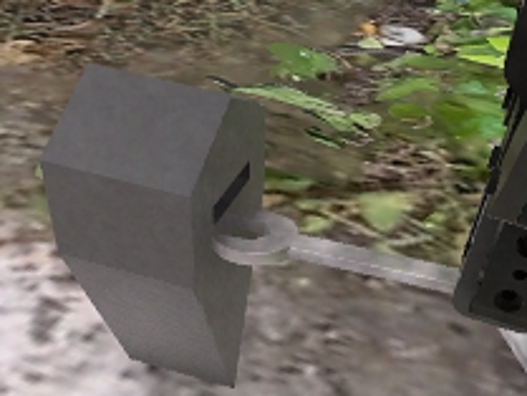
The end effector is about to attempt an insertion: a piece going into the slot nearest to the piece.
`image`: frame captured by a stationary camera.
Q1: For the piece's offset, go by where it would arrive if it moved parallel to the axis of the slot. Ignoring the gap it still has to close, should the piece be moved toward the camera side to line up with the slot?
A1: No
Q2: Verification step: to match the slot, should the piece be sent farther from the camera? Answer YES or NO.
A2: YES
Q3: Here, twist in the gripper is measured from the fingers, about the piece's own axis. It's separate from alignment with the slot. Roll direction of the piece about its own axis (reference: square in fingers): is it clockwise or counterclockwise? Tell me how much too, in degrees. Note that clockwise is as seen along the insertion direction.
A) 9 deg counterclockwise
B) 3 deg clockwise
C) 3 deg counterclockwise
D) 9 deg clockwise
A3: D
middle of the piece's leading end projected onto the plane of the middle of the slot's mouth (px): (211, 226)
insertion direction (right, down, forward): [-0.96, -0.24, 0.14]
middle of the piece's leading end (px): (218, 228)
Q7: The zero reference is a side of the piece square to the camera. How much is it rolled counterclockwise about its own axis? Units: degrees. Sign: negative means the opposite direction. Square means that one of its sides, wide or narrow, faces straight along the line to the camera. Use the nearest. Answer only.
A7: 32
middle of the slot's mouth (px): (232, 192)
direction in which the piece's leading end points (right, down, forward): [-0.97, -0.21, 0.15]
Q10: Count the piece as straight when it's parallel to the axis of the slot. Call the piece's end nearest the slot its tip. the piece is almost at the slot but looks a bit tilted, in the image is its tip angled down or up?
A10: its tip is angled down.
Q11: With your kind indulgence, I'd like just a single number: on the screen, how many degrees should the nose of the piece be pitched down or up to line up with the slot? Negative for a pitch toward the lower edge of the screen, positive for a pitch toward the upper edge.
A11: +2°
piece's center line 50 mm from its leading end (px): (404, 269)
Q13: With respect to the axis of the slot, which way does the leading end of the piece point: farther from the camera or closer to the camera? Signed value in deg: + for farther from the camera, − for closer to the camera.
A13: 0
